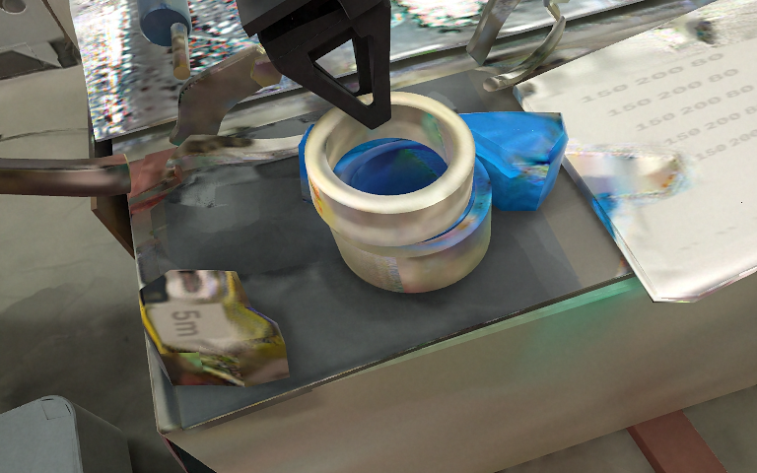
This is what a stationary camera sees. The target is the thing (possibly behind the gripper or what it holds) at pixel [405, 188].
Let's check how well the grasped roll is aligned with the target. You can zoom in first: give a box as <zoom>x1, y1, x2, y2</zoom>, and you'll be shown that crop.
<zoom>280, 90, 600, 410</zoom>
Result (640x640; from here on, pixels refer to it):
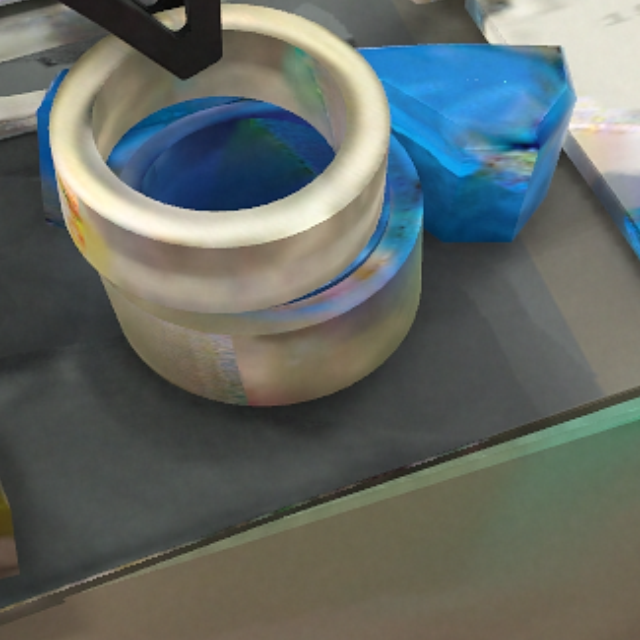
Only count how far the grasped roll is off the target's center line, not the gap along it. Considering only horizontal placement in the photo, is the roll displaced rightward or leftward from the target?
It's displaced leftward.
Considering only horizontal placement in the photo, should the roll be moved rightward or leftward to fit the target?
It should be moved rightward.
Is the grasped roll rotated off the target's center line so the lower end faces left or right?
Left
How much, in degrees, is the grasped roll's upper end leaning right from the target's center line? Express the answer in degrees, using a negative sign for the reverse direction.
2
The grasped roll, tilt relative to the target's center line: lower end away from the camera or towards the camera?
Towards
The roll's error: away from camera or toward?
Toward the camera.
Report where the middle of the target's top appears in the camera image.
(250, 196)
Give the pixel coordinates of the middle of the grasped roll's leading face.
(221, 180)
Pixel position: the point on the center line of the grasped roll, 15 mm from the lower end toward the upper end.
(219, 144)
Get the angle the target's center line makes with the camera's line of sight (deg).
37
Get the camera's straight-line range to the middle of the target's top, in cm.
37.2 cm
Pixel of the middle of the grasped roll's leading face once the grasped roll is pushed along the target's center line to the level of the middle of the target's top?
(225, 226)
